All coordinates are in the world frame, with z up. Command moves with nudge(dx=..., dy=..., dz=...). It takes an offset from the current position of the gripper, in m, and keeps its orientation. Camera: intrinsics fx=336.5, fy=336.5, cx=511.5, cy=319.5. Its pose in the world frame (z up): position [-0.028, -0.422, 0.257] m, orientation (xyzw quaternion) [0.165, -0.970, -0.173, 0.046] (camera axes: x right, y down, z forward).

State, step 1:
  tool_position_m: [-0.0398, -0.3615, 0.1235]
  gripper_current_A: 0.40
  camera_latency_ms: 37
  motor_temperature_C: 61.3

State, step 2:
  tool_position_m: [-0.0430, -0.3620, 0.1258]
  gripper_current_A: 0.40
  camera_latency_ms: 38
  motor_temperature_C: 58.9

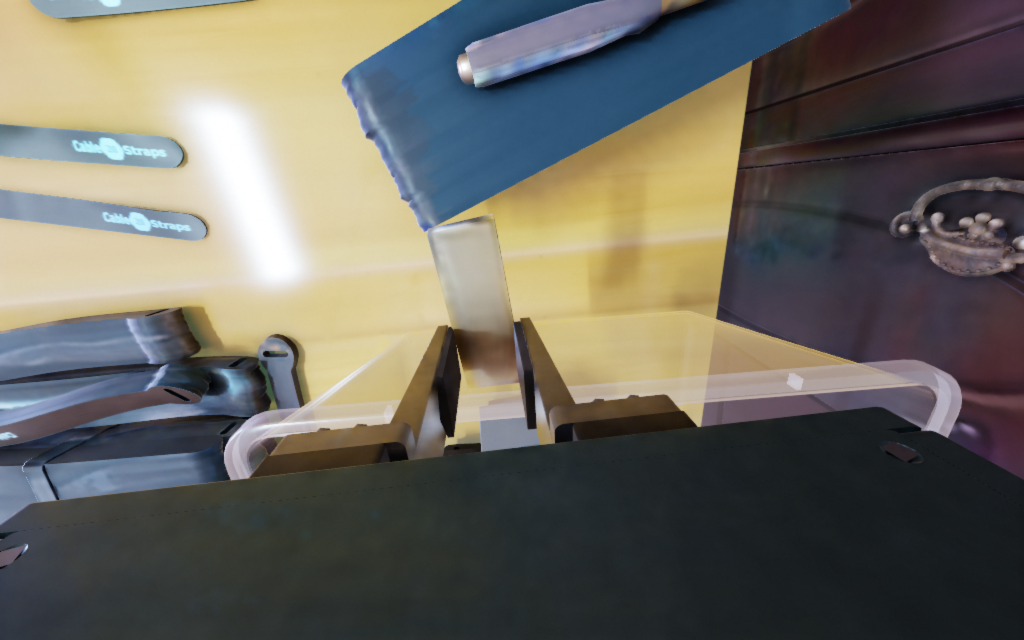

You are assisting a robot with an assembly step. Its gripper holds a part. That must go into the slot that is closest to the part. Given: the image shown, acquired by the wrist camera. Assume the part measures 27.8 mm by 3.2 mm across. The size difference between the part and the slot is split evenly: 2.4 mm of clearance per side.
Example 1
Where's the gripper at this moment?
[-0.0430, -0.3620, 0.1258]
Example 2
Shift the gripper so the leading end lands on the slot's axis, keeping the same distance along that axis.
nudge(dx=0.0013, dy=0.0025, dz=0.0030)
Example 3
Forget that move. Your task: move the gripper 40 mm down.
nudge(dx=0.0000, dy=0.0000, dz=-0.0400)
